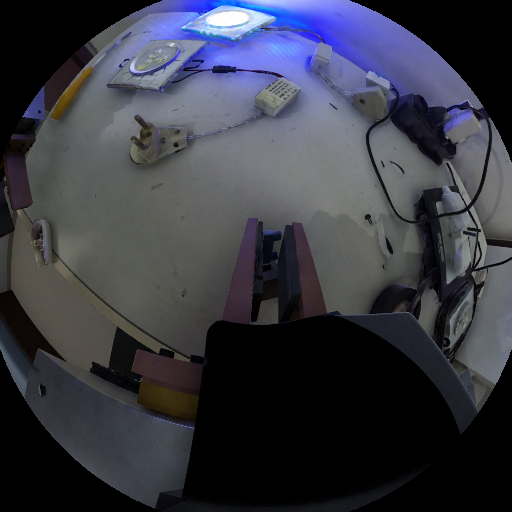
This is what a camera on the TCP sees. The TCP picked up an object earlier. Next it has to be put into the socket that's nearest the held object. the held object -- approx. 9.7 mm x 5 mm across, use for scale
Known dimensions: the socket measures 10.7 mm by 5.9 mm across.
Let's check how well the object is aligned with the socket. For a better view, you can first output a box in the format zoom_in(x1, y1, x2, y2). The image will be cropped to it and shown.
zoom_in(200, 200, 300, 300)
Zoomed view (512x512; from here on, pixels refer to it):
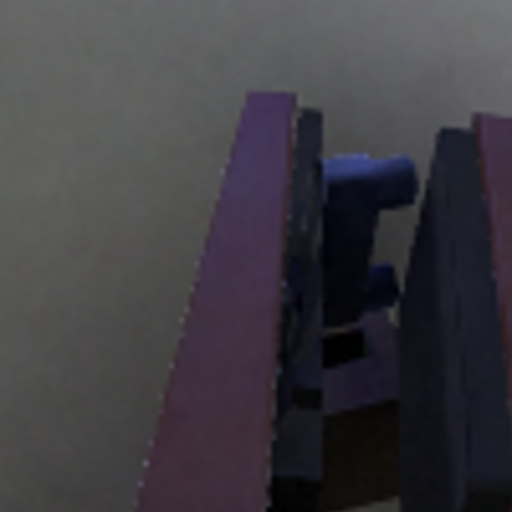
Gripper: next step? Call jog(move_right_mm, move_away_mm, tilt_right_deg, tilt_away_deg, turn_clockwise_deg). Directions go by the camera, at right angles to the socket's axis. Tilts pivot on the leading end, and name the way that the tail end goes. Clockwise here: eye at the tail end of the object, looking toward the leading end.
jog(-2.7, 6.4, -12, 4, 10)
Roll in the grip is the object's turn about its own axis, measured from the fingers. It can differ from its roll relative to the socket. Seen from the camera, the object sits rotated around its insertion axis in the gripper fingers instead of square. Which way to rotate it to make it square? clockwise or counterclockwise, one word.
clockwise
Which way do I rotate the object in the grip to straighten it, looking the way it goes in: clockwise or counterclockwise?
clockwise
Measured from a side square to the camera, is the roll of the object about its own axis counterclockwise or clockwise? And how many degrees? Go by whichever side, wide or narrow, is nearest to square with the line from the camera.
Counterclockwise, 30°
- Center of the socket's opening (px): (323, 352)
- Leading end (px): (343, 316)
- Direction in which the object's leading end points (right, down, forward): [-0.07, 0.78, 0.62]
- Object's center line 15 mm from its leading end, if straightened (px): (328, 188)
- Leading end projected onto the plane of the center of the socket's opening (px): (352, 385)
